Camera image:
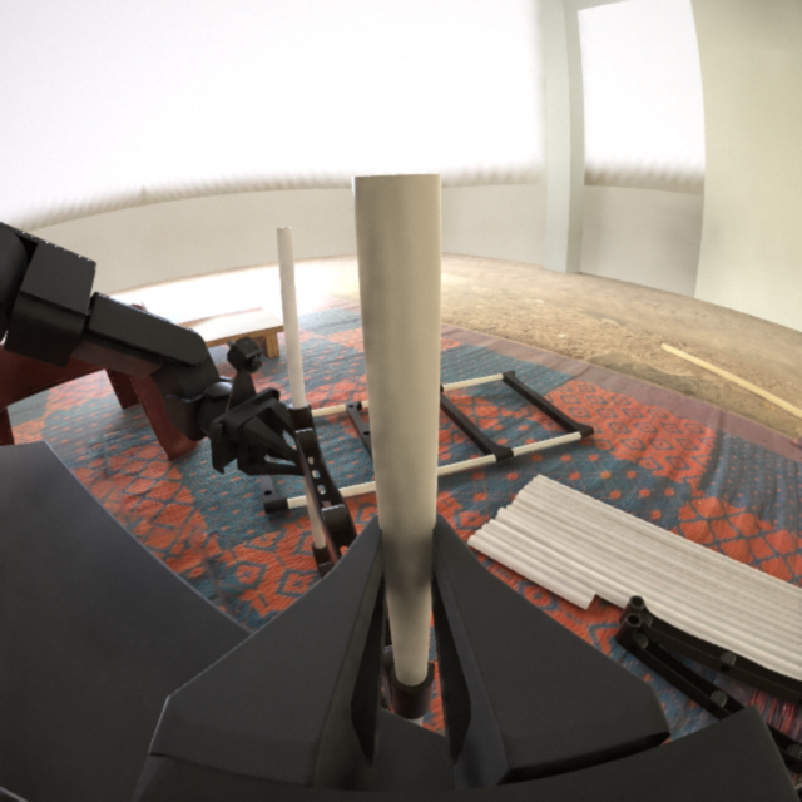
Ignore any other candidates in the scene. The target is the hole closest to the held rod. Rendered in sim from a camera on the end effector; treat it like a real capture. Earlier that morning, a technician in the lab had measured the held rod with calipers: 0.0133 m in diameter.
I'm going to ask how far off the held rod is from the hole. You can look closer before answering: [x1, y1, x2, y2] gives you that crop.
[340, 580, 470, 710]
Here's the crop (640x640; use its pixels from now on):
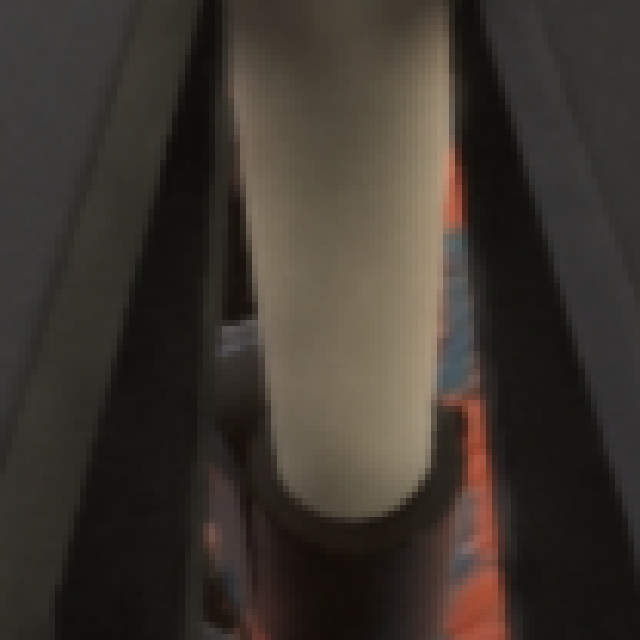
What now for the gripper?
Swing the held rod's upper end 7° farther from the camera, pivoting on its bottom. Then slide it straight in.
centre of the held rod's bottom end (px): (352, 452)
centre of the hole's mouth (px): (357, 461)
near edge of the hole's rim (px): (355, 526)
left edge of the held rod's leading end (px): (275, 450)
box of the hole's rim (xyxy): [280, 398, 434, 525]
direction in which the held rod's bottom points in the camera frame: [0.03, 0.85, 0.53]
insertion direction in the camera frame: [0.01, 0.91, 0.42]
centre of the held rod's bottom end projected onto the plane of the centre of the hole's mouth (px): (352, 460)
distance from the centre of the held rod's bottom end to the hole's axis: 0 mm
